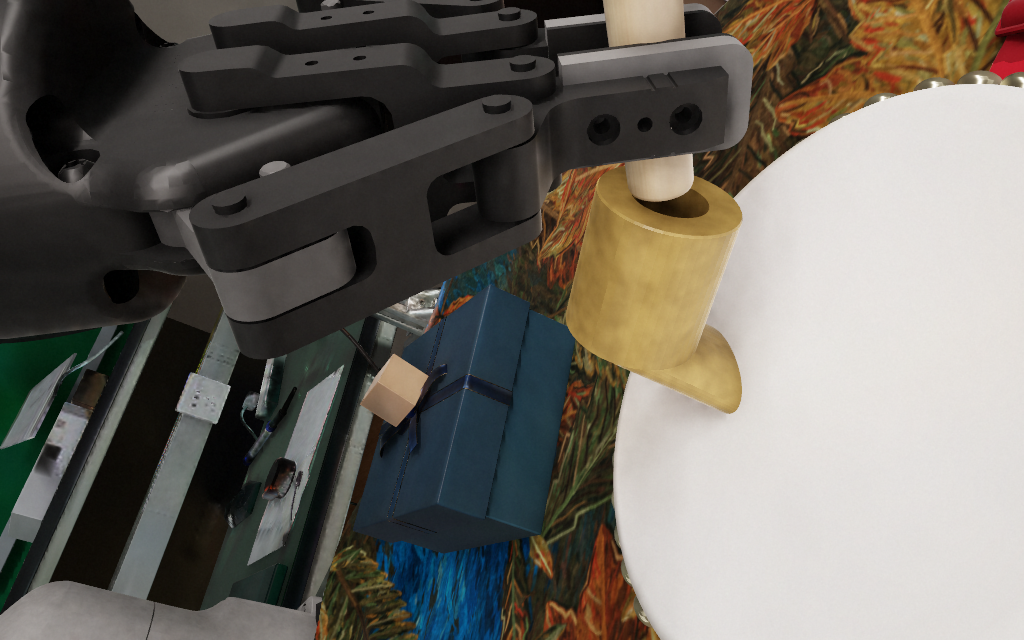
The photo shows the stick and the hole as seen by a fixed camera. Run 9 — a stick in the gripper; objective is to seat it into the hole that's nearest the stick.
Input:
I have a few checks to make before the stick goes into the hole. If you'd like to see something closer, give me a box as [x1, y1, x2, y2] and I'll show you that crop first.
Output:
[500, 0, 840, 340]
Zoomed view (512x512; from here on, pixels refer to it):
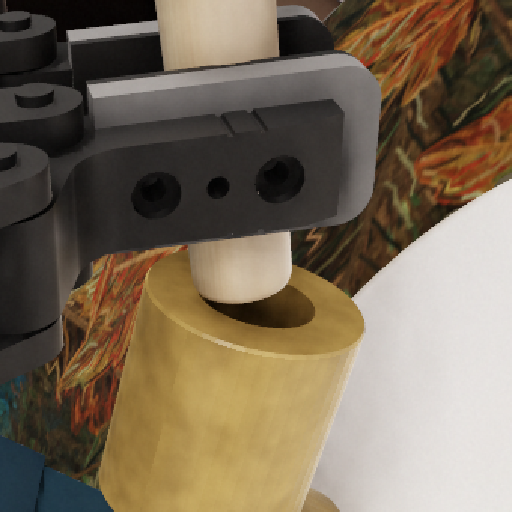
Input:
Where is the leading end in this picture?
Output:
(242, 282)
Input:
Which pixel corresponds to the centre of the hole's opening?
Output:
(255, 298)
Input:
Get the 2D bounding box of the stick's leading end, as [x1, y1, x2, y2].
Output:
[193, 257, 292, 307]
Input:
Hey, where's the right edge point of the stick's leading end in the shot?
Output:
(291, 280)
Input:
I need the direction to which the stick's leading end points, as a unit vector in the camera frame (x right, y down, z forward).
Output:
[0.19, 0.77, 0.60]
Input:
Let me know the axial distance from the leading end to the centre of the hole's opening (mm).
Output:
3.5
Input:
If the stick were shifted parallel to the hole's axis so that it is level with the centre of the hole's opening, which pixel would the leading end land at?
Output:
(236, 301)
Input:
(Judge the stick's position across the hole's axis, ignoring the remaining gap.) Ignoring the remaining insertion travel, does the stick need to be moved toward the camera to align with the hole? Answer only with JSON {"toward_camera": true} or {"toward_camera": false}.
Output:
{"toward_camera": false}
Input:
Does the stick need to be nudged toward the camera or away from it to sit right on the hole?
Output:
Away from it
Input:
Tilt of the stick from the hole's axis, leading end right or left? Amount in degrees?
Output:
19° right
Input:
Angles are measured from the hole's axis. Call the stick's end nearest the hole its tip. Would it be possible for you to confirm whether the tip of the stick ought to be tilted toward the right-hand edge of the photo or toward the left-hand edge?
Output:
It ought to be tilted toward the left-hand edge.
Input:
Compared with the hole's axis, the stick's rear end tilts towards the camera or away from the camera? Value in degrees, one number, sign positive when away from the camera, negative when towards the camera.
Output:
-8
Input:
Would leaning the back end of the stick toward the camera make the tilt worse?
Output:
Yes
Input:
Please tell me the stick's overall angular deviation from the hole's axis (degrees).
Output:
20
